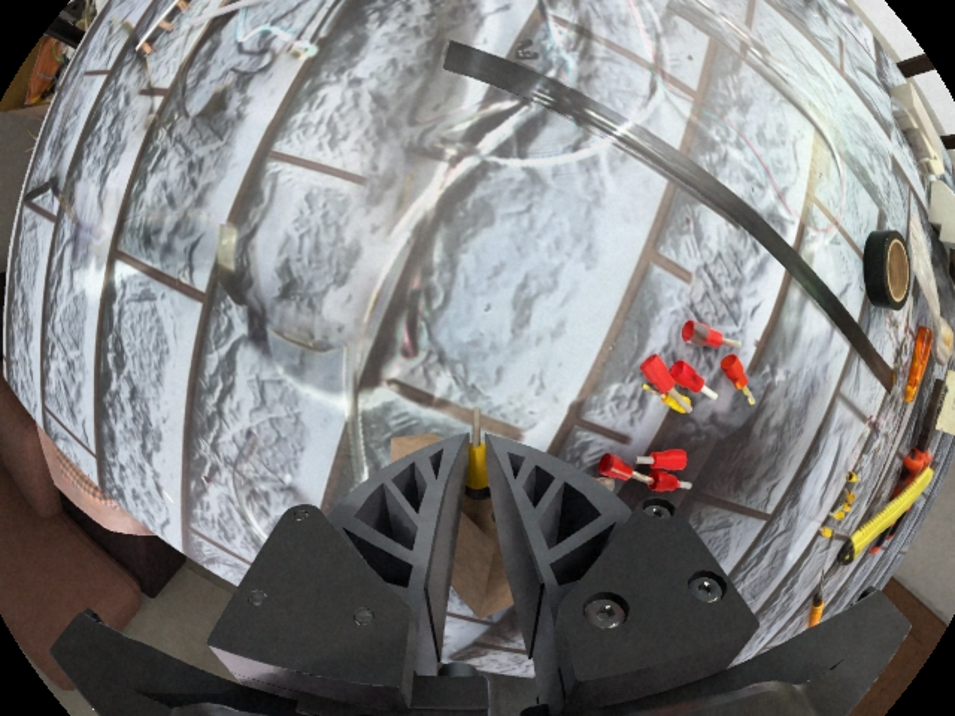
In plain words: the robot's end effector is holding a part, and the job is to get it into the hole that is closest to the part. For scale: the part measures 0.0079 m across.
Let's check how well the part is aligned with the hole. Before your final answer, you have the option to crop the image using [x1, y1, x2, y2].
[390, 400, 540, 550]
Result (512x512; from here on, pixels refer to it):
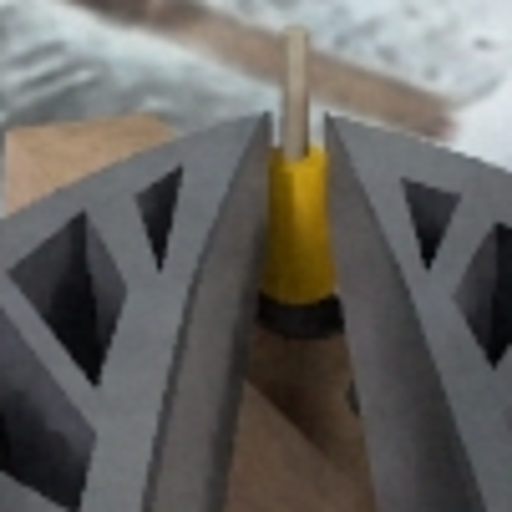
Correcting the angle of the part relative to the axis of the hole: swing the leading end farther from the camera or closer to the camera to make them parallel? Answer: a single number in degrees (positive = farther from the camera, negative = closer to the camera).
-5
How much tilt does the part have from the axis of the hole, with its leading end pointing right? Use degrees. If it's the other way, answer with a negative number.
8
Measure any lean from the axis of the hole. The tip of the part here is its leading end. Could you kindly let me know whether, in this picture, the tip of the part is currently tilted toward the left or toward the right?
The tip is tilted toward the right.
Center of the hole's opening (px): [300, 309]
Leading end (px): [298, 282]
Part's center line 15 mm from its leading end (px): [295, 150]
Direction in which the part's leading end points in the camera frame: [0.02, 0.96, 0.27]
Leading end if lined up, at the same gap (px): [304, 284]
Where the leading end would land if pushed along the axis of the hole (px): [294, 306]
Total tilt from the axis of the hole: 9°
